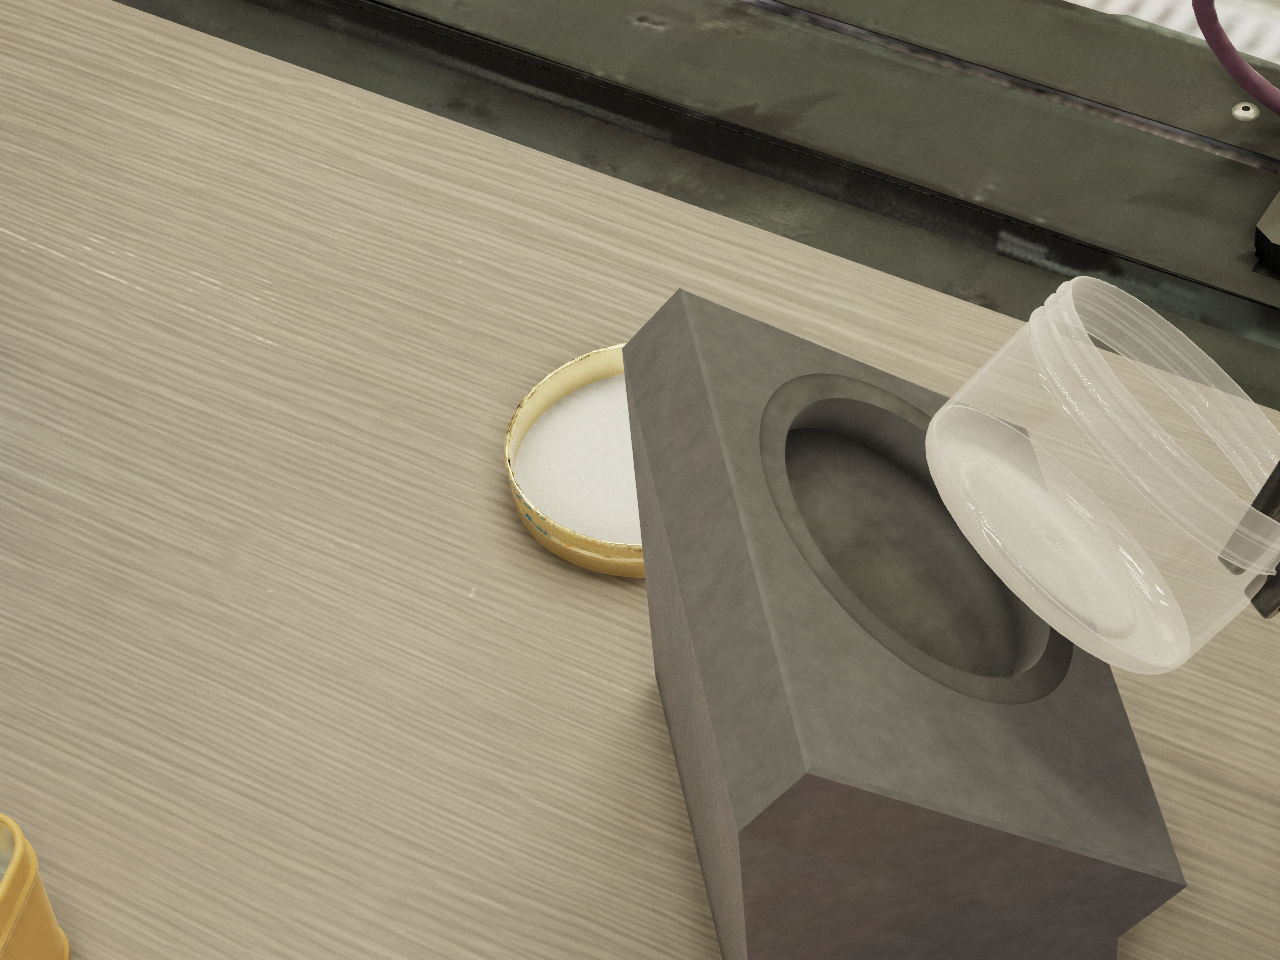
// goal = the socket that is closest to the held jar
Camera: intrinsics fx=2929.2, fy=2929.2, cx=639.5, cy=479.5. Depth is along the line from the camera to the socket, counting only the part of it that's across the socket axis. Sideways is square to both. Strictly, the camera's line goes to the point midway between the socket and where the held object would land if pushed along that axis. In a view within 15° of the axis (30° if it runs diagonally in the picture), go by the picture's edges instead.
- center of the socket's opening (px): [920, 534]
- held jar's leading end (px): [1041, 553]
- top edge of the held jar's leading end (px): [928, 436]
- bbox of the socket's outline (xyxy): [784, 398, 1049, 677]
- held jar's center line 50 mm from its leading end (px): [1193, 409]
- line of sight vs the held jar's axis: 72°
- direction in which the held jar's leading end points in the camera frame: [-0.64, 0.67, 0.38]
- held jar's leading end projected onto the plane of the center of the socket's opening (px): [980, 606]
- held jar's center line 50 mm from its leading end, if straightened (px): [1189, 424]

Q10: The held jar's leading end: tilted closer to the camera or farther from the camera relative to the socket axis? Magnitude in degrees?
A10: closer, 10°

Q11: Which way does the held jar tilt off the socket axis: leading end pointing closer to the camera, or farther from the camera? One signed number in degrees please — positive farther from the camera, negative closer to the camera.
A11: -10

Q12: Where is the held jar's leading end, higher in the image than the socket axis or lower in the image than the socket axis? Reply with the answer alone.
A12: lower

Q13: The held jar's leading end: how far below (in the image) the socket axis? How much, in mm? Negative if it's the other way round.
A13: 22.6
